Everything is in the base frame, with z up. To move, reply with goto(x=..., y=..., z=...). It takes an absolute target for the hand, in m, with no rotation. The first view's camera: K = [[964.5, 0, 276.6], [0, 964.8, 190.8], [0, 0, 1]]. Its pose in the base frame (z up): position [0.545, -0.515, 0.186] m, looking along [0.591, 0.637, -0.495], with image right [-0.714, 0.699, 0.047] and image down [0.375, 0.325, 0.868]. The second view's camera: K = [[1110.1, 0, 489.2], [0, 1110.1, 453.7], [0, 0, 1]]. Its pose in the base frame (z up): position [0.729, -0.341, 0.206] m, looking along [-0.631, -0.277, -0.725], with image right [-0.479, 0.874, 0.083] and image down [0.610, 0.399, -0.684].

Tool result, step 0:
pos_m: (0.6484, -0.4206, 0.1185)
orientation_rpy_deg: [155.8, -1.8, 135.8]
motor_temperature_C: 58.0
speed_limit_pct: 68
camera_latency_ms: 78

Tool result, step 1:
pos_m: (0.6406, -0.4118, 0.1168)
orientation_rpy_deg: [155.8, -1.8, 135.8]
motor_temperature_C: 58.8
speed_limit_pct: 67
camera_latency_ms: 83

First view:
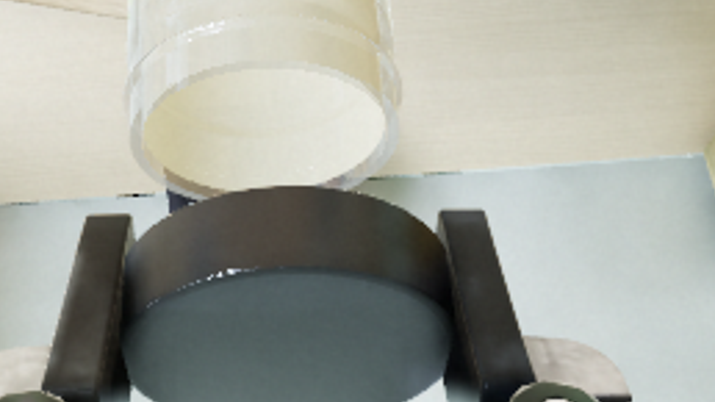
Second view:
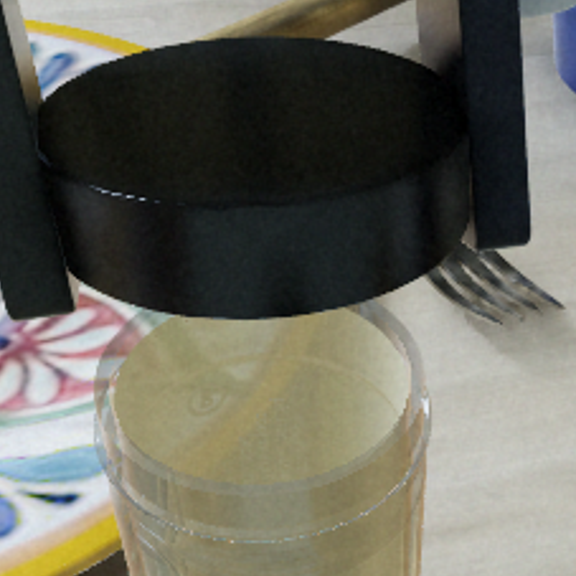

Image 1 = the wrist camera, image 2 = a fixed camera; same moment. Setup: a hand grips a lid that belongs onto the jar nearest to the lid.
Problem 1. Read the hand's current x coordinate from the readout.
0.6406

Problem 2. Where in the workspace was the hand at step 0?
(0.6484, -0.4206, 0.1185)

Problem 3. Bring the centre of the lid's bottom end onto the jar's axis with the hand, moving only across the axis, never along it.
goto(x=0.6424, y=-0.4128, z=0.1168)
